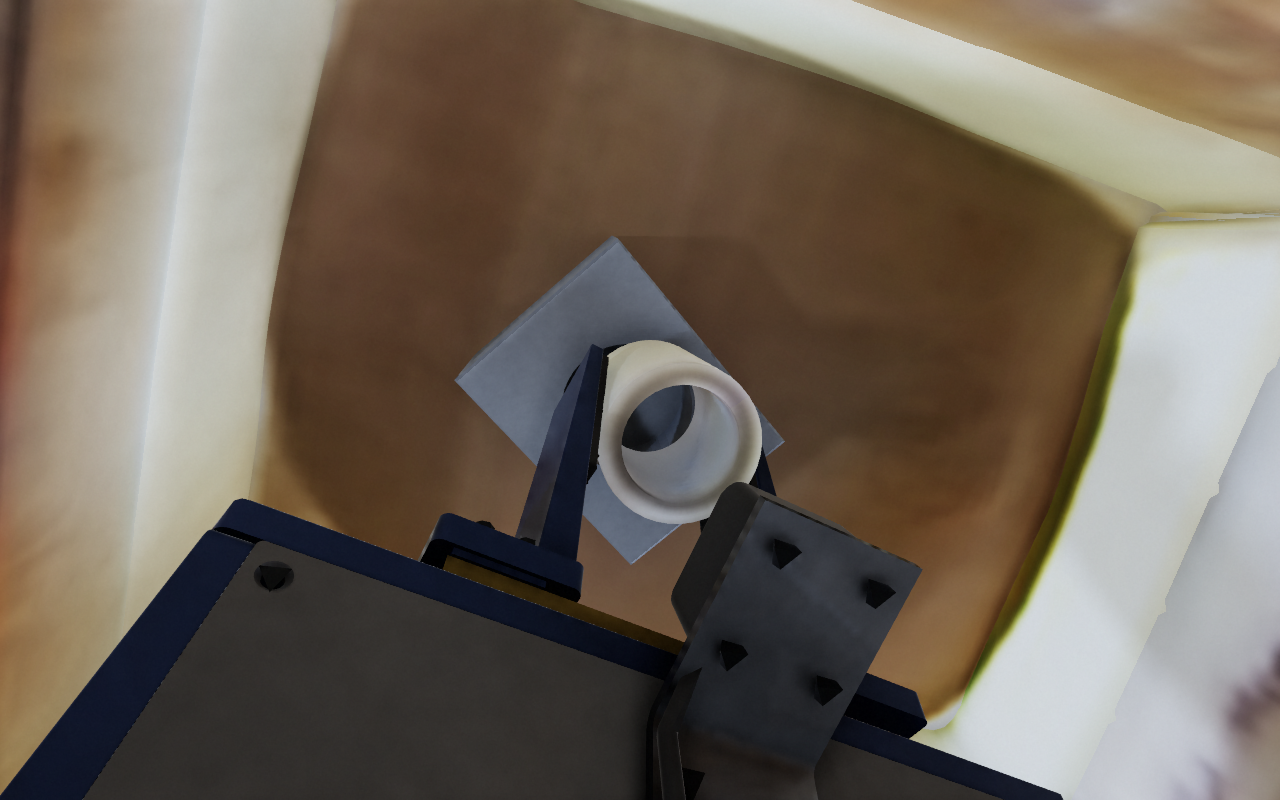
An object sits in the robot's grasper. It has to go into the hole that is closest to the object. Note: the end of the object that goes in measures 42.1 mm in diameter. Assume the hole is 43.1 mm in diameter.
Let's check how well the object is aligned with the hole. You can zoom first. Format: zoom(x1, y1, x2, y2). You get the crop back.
zoom(520, 250, 790, 520)
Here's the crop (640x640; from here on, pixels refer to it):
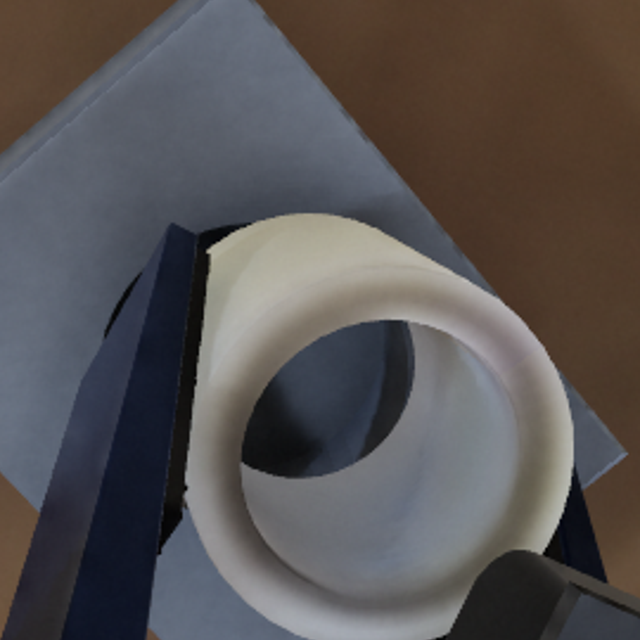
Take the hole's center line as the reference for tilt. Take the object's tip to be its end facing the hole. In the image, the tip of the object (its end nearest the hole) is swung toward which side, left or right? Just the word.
left
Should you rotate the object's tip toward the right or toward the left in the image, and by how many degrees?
Toward the right, 5.8°
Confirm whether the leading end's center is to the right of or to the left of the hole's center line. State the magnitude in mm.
right, 6.8 mm
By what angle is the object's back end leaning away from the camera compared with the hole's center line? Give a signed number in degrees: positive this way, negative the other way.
-1.1
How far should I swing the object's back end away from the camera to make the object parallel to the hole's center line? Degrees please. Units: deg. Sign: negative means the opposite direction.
1.1
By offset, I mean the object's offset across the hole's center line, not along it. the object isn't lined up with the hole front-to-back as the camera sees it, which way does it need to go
back, away from the camera
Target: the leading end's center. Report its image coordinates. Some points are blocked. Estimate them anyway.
(304, 368)
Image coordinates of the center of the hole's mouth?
(254, 376)
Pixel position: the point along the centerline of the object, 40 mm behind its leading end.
(370, 444)
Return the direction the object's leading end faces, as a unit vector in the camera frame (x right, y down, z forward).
[-0.17, -0.20, 0.96]
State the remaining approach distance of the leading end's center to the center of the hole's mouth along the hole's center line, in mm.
8.2 mm
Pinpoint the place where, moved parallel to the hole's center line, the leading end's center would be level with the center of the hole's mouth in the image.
(298, 353)
